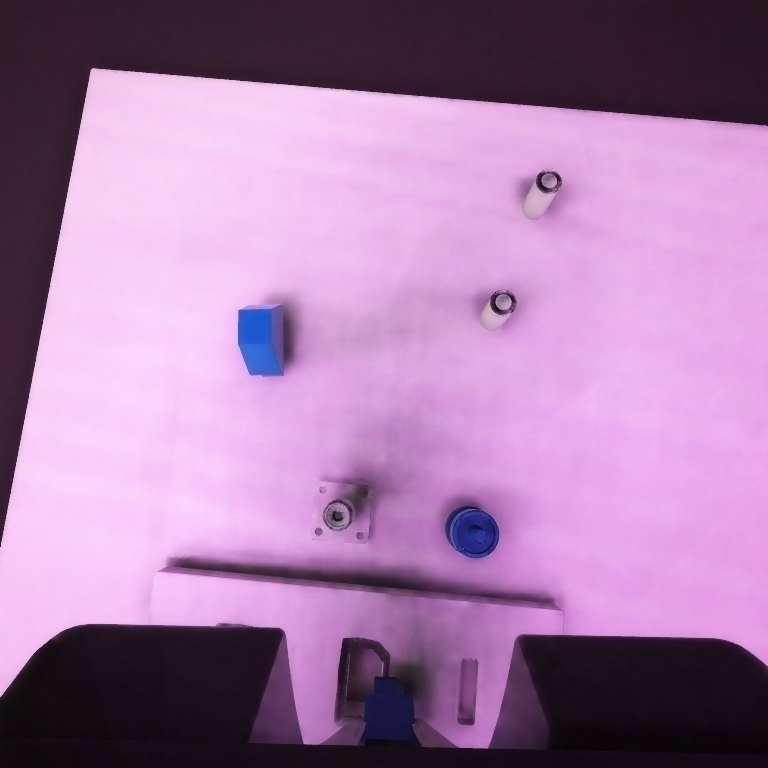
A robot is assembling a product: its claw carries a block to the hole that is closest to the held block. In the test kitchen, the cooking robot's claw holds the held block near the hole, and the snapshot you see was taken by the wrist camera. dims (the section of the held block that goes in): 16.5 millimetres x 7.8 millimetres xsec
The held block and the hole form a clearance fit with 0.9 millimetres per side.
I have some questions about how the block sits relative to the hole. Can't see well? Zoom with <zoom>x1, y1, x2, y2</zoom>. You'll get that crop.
<zoom>300, 578, 490, 768</zoom>
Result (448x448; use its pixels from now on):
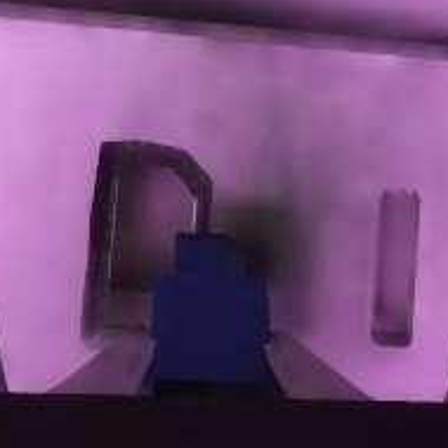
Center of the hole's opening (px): [151, 248]
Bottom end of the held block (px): [208, 301]
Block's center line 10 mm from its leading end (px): [208, 362]
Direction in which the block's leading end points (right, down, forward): [0.01, -0.10, 0.99]
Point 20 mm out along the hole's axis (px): [144, 316]
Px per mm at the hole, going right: 8.5
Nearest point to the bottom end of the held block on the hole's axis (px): [150, 260]
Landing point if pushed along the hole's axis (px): [208, 288]

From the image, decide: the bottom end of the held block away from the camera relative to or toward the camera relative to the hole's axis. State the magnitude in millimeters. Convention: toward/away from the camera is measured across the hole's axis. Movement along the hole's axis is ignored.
4.2 mm away

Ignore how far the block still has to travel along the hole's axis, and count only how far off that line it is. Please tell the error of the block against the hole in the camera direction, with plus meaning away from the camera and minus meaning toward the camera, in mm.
+4.2 mm

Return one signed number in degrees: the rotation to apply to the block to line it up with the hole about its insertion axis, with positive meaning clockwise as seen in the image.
4

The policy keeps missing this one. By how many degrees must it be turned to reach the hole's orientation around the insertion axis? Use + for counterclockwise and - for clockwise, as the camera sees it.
-4°

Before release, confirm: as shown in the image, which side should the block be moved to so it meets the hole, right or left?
Left

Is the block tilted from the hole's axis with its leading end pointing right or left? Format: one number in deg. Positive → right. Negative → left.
0

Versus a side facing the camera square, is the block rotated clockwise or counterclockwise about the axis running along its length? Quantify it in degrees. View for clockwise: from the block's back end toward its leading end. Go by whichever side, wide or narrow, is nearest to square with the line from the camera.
1° clockwise

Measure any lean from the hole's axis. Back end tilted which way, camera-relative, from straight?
Away from the camera.

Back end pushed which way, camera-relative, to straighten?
Toward the camera.
